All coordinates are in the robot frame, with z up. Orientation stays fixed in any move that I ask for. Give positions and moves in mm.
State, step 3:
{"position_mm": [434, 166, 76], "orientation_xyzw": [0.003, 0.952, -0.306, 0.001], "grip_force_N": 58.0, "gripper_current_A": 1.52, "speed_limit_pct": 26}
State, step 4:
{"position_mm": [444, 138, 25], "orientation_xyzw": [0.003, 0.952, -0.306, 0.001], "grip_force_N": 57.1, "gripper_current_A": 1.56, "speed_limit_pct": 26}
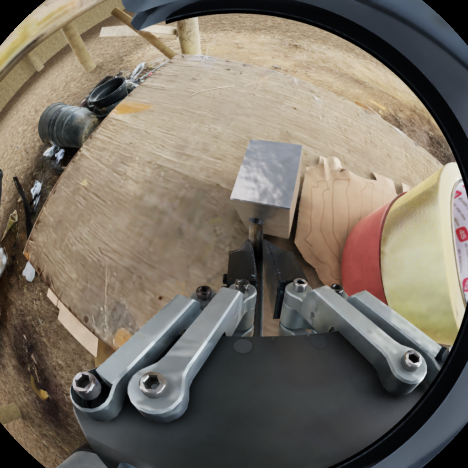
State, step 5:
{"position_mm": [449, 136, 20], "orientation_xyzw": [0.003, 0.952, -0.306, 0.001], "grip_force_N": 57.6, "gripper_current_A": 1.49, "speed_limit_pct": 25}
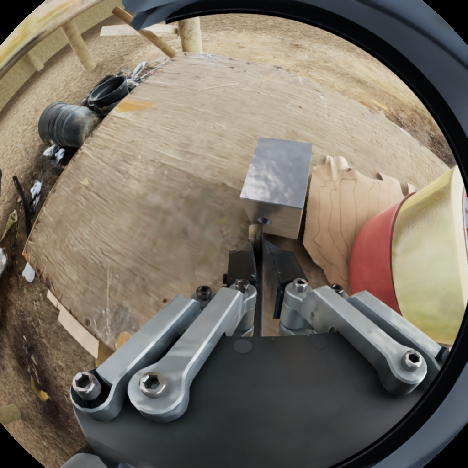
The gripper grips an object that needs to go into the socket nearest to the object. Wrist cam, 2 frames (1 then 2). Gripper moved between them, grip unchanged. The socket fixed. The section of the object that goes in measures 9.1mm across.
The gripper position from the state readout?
[449, 136, 20]
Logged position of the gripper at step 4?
[444, 138, 25]
